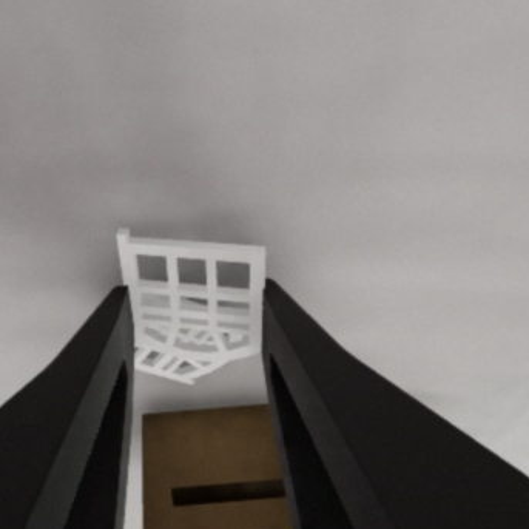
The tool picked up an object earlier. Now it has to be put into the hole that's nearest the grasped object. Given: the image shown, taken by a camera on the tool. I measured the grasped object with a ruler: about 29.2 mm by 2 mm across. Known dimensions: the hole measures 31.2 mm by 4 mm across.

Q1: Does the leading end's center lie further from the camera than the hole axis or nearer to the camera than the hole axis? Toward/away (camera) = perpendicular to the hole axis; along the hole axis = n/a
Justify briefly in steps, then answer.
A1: Leading end at (197, 357), hole at (232, 492)
Gap along the axis ≈ 40.3 mm
Pushed straight in, it lands at (202, 436)
Its miss has a component of 55.0 px further from the camera
Scale that way ≈ 4.2 px/mm
Offset = 55.0 / 4.2 = 13.1 mm
Answer: Further

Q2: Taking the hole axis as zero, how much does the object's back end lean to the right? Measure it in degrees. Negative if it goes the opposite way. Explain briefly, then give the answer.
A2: Leading end at (197, 357)
30 mm back along its center line: (190, 254)
If it were straight, that would be at (191, 272)
The difference has a component of 1.6 px to the left
At about 5.13 px/mm, that's 1.6 / 5.13 = 0.3 mm
Its back end leans asin(0.3 / 30) = 1° that way, so its leading end points to the right
Answer: -1

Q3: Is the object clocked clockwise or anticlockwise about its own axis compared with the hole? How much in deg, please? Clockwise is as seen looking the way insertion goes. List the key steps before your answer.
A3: Across its leading end, its midline runs from (164, 353) to (230, 361)
Matched to the hole, that would run from (164, 360) to (230, 354)
So it's rolled about 13° clockwise
Answer: 13 degrees clockwise

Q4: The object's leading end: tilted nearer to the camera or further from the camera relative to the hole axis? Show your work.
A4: Leading end at (197, 357)
30 mm back along its center line: (190, 254)
If it were straight, that would be at (191, 272)
The difference has a component of 19.1 px further from the camera
At about 4.07 px/mm, that's 19.1 / 4.07 = 4.7 mm
Its back end leans asin(4.7 / 30) = 9° that way, so its leading end points nearer to the camera
Answer: Nearer

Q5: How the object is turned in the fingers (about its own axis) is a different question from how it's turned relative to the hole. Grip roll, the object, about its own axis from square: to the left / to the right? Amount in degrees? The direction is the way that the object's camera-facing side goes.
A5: 11 degrees left

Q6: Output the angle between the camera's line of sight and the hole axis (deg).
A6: 18

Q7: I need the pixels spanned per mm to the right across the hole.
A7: 4.0
